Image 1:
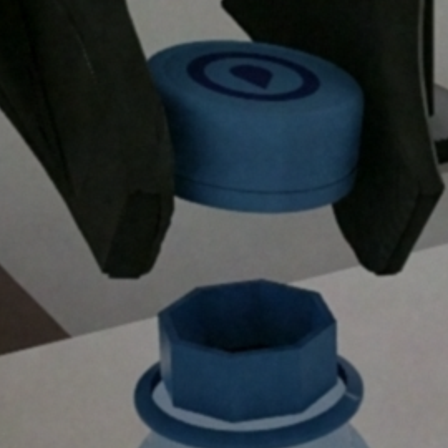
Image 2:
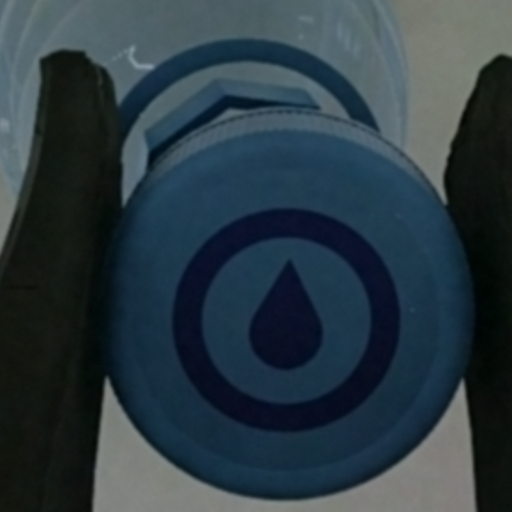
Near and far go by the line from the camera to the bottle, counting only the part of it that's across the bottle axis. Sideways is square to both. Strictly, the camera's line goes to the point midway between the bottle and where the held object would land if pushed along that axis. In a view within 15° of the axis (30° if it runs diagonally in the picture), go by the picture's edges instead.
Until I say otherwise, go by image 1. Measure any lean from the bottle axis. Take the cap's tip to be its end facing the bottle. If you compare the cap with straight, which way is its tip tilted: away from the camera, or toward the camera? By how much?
Away from the camera, 2 degrees
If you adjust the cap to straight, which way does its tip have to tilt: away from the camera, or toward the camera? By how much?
Toward the camera, 2 degrees
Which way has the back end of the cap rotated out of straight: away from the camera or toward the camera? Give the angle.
Toward the camera, 2°
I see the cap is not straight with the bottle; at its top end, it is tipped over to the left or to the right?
It is tipped to the right.
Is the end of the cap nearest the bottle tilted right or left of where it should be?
left
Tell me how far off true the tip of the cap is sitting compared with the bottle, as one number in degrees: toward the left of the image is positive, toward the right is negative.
8°
